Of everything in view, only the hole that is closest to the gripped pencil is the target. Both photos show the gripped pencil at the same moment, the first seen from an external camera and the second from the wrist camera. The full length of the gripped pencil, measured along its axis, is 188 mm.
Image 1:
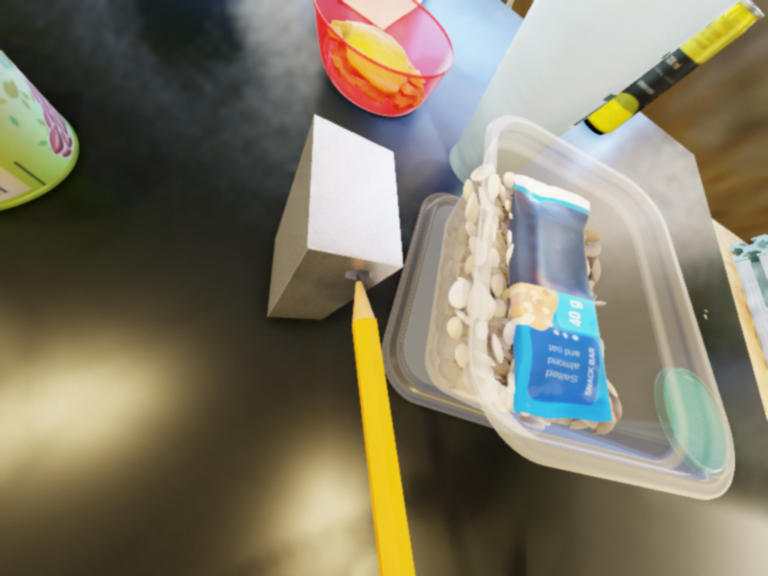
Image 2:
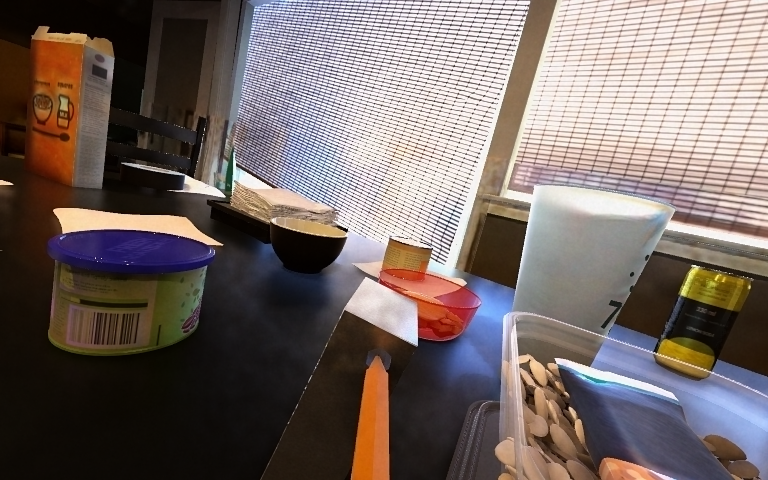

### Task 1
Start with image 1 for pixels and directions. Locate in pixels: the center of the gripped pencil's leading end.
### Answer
(357, 274)
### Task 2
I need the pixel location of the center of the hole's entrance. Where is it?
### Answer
(358, 275)
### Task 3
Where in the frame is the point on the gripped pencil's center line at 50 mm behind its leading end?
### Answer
(381, 452)
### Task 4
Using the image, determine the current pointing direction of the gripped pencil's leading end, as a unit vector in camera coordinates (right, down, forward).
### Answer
[-0.16, -0.92, 0.36]
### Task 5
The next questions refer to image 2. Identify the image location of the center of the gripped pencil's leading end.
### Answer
(377, 354)
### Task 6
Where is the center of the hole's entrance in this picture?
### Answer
(378, 360)
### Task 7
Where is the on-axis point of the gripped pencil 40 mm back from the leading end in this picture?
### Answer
(372, 431)
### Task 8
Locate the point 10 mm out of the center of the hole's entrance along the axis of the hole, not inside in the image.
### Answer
(374, 375)
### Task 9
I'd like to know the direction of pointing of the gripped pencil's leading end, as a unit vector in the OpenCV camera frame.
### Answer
[0.01, -0.07, 1.00]
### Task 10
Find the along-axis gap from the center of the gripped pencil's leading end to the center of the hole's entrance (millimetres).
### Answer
0.7 mm
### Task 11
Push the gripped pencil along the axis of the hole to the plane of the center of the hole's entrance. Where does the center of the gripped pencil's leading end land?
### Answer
(377, 353)
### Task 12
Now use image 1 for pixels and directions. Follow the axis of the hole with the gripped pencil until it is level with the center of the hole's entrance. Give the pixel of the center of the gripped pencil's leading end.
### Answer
(357, 272)
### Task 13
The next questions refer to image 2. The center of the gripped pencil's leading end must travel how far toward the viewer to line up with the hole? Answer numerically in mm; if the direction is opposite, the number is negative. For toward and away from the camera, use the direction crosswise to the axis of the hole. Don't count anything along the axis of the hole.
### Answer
-2.4
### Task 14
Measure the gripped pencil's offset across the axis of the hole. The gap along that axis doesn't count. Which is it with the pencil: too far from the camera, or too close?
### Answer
Too close to the camera, 2.4 mm.
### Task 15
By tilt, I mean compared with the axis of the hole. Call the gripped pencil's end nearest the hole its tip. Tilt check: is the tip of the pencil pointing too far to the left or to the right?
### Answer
left
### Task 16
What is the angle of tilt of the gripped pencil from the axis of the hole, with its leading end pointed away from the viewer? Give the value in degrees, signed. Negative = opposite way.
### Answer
4.5
